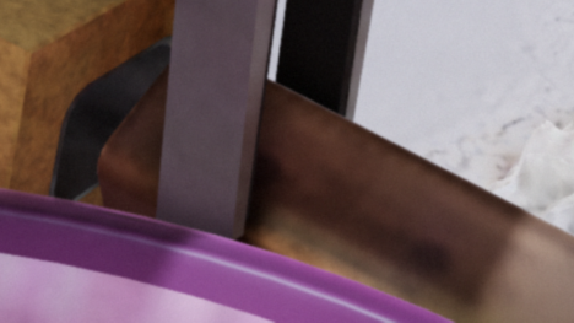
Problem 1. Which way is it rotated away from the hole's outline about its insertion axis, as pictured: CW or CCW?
CCW
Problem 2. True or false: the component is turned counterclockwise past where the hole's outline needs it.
True
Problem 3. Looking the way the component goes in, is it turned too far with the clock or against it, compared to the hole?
Against it
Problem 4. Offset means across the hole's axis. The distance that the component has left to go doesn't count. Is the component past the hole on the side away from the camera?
Yes
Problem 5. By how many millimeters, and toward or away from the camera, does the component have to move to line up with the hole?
2 mm toward the camera.
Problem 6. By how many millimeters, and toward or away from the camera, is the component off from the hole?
2 mm away from the camera.
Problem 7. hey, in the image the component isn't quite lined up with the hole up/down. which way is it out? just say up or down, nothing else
up
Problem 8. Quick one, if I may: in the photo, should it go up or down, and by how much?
Down, 2 mm
